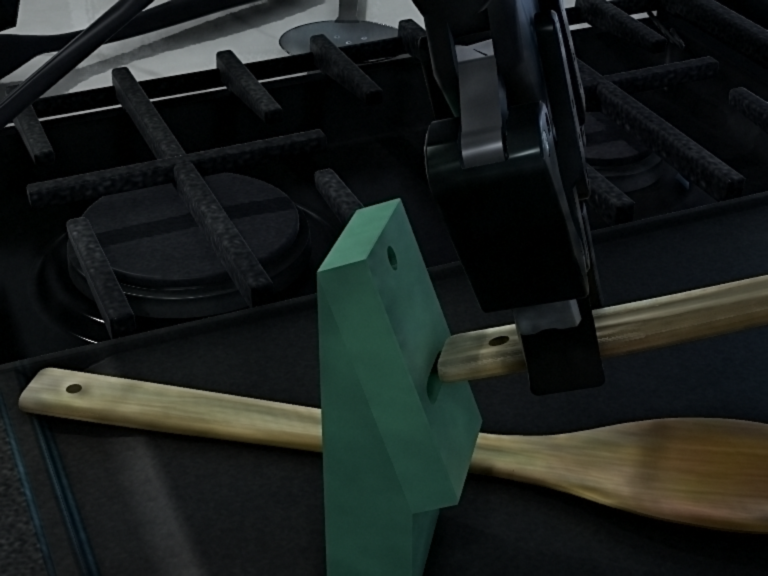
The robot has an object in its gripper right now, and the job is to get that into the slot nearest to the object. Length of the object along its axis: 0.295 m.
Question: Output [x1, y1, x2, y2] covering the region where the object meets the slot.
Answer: [320, 160, 700, 540]
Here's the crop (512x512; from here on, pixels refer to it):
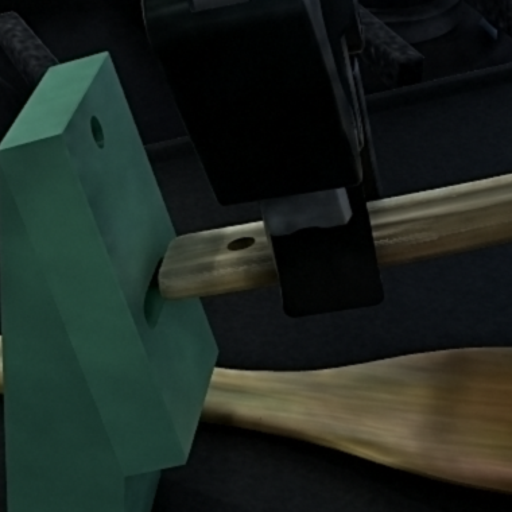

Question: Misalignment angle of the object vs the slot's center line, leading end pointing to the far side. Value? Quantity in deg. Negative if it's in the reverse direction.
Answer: -1

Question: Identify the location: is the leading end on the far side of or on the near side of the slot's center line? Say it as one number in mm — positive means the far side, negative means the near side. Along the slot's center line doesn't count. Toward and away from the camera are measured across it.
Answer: +1.9

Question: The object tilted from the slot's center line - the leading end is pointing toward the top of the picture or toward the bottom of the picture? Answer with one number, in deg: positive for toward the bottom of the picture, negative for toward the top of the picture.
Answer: -1

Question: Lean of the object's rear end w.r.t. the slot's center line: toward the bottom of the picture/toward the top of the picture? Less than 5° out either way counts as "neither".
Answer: neither

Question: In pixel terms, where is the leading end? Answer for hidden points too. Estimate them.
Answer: (166, 269)

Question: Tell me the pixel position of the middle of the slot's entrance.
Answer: (157, 291)

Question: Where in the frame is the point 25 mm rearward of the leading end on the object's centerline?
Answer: (275, 244)

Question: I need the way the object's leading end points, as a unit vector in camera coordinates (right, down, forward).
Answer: [-0.93, 0.23, 0.30]

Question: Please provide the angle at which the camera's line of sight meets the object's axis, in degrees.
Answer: 74

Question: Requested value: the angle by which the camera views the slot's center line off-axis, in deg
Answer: 73

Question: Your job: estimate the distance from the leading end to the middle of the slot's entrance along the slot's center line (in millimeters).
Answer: 2.7

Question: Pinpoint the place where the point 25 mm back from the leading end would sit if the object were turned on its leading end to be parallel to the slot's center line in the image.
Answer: (274, 243)

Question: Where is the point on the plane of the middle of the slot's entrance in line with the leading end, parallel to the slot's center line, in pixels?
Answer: (155, 272)

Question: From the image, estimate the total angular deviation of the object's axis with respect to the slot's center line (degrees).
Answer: 1
